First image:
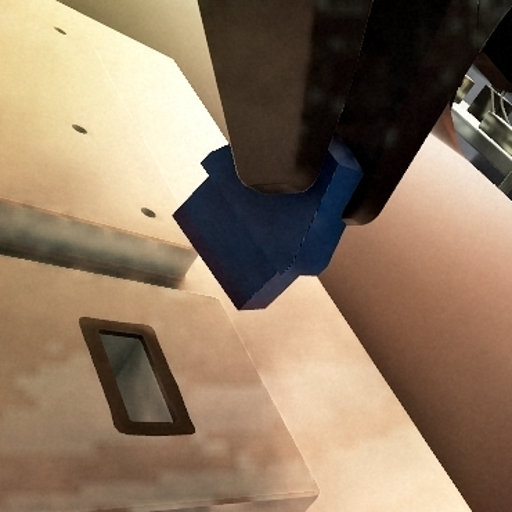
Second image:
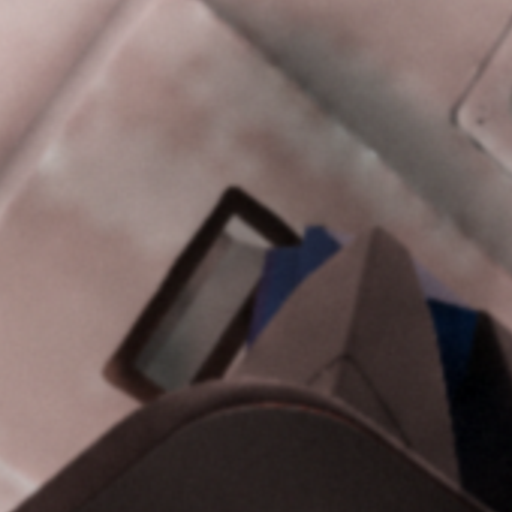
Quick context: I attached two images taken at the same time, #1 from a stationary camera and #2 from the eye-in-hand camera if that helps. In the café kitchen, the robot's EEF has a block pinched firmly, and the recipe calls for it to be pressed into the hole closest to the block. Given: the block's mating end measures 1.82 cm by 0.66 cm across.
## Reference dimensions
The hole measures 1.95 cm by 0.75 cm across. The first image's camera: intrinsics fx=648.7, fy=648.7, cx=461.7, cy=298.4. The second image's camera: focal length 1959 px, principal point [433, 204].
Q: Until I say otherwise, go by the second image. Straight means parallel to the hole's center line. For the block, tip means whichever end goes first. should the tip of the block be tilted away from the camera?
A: no

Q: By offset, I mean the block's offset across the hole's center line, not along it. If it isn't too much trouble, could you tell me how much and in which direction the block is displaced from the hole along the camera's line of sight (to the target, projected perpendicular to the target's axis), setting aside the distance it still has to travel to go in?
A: 3.5 mm toward the camera

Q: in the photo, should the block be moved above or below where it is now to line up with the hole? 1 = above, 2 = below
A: 1

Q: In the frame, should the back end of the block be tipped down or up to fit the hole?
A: down

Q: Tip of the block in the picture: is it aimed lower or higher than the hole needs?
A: lower

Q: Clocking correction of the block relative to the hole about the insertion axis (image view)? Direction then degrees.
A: CW 20 deg

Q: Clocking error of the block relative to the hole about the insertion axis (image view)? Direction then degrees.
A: CCW 20 deg
